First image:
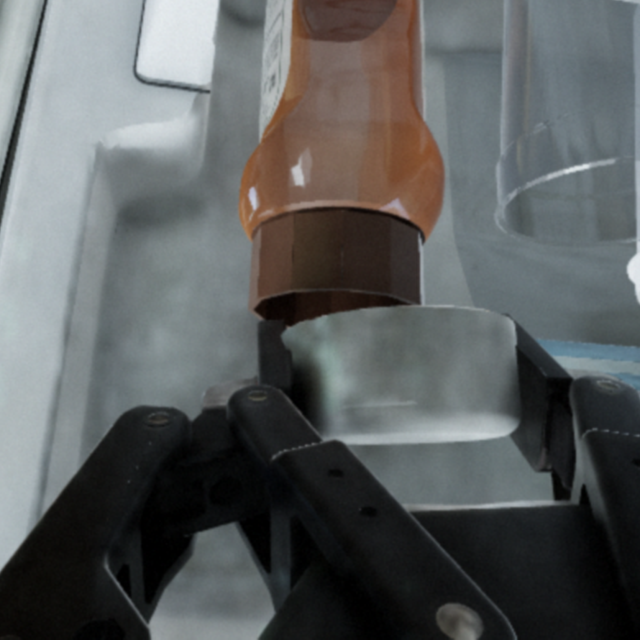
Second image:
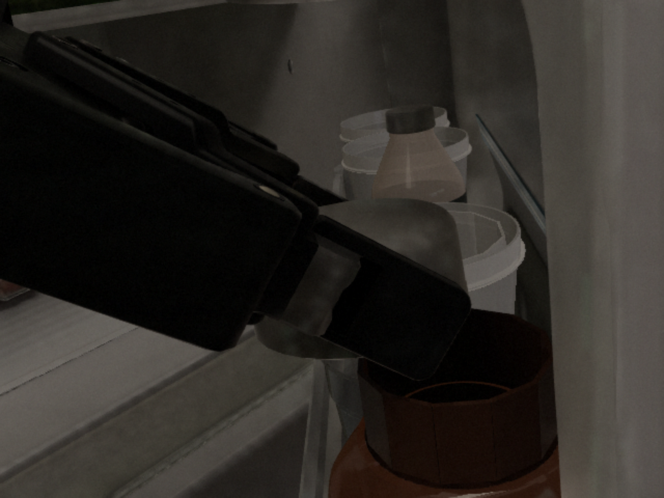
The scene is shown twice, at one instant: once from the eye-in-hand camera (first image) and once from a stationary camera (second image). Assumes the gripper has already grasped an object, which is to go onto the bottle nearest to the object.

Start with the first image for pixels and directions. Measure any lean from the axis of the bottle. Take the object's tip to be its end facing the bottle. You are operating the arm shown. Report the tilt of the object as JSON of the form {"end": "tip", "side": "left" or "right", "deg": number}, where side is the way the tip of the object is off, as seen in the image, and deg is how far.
{"end": "tip", "side": "left", "deg": 4}

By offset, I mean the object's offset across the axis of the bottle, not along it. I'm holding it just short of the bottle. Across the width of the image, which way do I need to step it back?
To the left.

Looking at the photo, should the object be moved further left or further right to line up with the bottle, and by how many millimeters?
Further left, 15 mm

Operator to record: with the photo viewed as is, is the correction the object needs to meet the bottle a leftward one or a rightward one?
Leftward

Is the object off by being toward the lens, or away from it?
Toward the lens, 18 mm.
